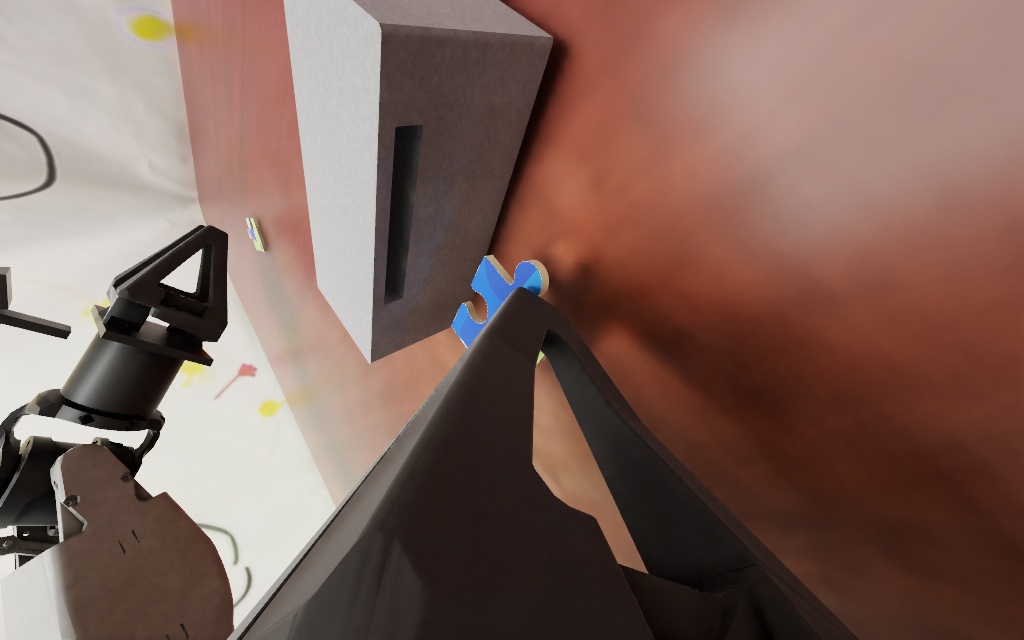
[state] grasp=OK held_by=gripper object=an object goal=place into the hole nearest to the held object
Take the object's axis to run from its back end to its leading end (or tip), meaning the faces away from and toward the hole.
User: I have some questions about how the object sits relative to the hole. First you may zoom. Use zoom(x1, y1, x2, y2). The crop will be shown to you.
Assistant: zoom(200, 40, 600, 440)
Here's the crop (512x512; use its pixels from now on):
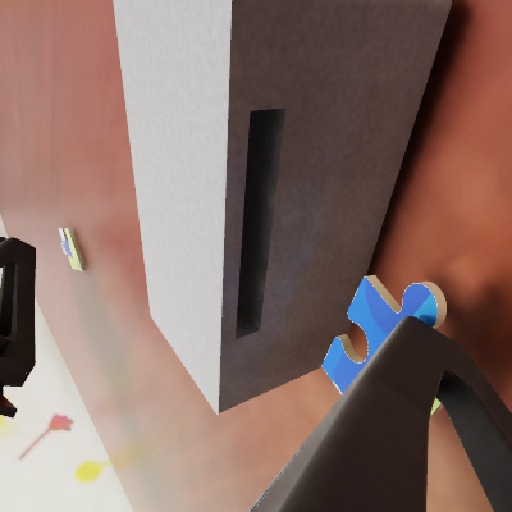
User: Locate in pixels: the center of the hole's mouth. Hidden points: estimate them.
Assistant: [255, 244]
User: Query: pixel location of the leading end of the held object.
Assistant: [345, 323]
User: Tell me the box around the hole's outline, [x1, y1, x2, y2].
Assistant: [235, 108, 285, 339]
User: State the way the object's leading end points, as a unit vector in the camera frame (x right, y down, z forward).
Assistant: [-0.58, -0.74, 0.35]
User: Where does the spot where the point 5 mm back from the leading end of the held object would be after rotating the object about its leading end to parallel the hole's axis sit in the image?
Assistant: [358, 338]
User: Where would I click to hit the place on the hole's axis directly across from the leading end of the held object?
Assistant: [296, 293]
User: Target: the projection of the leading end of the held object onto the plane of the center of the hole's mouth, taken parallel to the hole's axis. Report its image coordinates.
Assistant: [309, 281]
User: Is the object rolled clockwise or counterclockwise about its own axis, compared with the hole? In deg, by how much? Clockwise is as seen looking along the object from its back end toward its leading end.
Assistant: 7° clockwise
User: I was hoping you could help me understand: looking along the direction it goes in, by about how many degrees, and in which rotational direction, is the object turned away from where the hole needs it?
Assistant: 7° clockwise
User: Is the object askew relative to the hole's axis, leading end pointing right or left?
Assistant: right
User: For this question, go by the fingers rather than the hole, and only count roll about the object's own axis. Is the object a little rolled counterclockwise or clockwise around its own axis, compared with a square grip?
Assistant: counterclockwise
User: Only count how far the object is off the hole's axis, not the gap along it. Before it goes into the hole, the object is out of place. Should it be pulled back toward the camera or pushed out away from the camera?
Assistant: Pulled back
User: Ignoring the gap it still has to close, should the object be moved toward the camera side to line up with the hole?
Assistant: Yes
